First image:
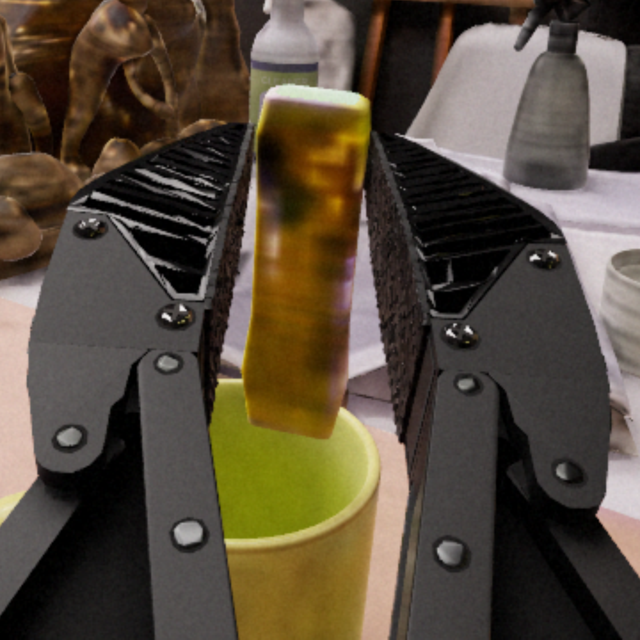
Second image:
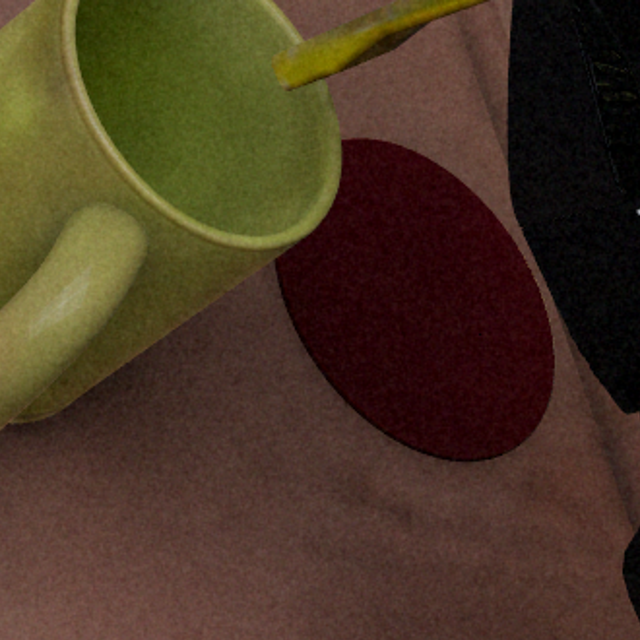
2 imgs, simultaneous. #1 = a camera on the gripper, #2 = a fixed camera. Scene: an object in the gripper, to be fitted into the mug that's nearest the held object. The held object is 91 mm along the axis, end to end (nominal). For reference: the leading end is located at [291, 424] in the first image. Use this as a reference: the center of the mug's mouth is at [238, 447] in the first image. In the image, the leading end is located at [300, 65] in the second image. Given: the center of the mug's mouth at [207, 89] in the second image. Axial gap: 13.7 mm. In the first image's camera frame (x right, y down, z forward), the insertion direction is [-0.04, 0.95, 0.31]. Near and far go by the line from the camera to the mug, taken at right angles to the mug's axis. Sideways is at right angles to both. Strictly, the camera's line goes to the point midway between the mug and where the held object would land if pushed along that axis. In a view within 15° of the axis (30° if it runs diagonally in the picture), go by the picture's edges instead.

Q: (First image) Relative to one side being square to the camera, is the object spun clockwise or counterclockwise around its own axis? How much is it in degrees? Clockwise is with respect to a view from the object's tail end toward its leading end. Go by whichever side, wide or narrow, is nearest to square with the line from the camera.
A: 9 deg clockwise

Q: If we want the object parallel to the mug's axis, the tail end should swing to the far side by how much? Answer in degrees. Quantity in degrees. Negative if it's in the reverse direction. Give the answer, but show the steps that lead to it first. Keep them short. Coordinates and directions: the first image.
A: If it were straight, the object would be seen about 58° from end-on
It's seen about 45° from end-on
Its tail end leans 58 - 45 = 13° to the near side, so its leading end points to the far side
So: 13

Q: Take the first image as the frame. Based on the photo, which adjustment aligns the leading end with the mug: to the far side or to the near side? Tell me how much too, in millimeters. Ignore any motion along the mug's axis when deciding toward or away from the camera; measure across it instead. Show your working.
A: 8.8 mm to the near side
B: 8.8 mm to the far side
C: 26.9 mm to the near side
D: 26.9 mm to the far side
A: The first image: leading end at [291, 424], mug at [238, 447]
The second image: leading end at [300, 65], mug at [207, 89]
Let g be the gap along the axis, d the offset away from the first image's camera, and s the offset to the right in the first image
s ≈ 13.9 mm
In the first image it looks 6.2 mm out along the axis: 0.83 g + 0.56 d - 0.02 s = 6.2
In the second image it looks 8.2 mm across the axis (down is positive): -1.0 d - 0.04 s = 8.2
Solving: g = 13.7 mm, d = -8.8 mm
So: B

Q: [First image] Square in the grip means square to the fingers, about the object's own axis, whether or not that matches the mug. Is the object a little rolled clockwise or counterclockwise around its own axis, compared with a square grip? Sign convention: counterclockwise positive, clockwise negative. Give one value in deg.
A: -11
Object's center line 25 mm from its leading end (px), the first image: [296, 349]
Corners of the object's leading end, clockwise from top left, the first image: [253, 404], [335, 420], [330, 444], [245, 427]
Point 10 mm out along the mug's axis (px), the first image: [239, 416]
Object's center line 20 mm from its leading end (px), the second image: [367, 38]
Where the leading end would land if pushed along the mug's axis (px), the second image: [261, 94]
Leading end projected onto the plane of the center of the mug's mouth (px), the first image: [288, 468]

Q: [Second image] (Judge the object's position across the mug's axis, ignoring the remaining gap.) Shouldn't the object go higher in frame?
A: Yes

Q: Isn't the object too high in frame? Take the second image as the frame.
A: No
